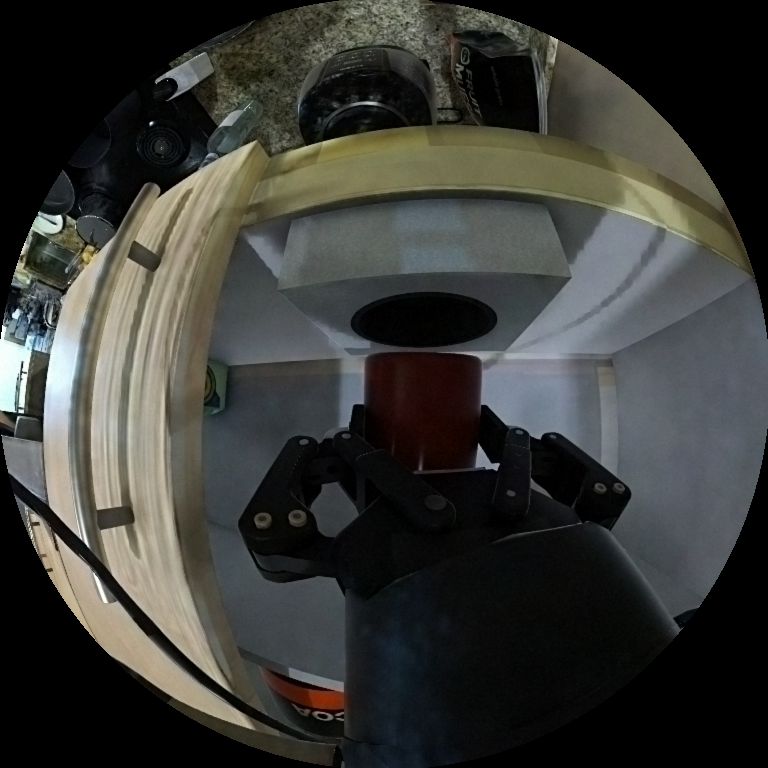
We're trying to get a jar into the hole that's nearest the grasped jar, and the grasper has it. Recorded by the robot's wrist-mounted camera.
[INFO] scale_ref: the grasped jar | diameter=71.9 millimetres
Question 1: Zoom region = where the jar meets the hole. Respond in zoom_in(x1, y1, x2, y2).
zoom_in(320, 260, 620, 560)
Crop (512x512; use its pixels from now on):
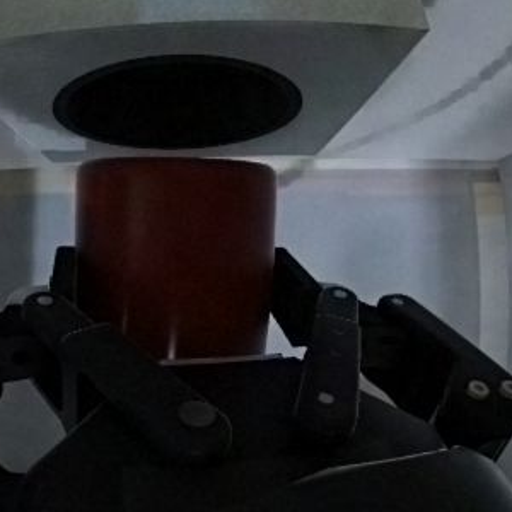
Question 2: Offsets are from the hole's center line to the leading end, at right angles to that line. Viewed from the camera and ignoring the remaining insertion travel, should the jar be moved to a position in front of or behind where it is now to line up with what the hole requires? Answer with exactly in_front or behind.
in_front
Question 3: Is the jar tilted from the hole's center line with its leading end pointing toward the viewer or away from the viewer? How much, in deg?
toward, 12°
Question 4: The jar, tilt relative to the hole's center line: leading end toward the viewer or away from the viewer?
toward
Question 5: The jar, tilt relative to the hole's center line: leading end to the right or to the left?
right
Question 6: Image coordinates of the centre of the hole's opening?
[177, 113]
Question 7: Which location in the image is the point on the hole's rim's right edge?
[287, 112]
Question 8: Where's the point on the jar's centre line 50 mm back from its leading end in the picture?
[172, 299]
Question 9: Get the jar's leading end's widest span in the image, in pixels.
192 px
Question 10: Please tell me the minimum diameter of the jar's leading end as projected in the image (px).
10 px
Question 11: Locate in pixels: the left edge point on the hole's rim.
[68, 119]
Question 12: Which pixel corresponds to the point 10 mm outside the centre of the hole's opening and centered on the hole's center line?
[179, 142]
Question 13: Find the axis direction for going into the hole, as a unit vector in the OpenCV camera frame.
[0.00, -0.99, 0.16]
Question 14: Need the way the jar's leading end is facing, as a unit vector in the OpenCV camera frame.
[0.02, -1.00, -0.06]
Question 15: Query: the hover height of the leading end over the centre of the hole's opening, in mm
11.7 mm
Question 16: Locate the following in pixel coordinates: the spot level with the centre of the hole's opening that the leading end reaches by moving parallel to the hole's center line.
[175, 131]
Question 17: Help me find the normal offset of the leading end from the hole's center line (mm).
17.3 mm
